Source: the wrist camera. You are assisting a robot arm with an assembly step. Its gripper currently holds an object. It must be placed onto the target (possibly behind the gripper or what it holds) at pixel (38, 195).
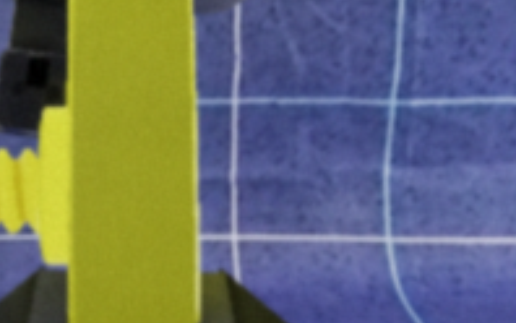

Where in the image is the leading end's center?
[45, 184]

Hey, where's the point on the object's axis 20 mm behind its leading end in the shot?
[121, 184]

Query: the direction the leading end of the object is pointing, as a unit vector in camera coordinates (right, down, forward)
[-1.00, 0.01, 0.10]

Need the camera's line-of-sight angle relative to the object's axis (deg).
85

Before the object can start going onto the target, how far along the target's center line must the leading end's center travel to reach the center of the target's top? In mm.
1.7 mm

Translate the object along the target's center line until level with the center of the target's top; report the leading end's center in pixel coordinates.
[39, 184]

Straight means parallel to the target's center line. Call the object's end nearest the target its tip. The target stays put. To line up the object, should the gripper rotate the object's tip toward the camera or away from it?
Rotate the tip 2° toward the camera.
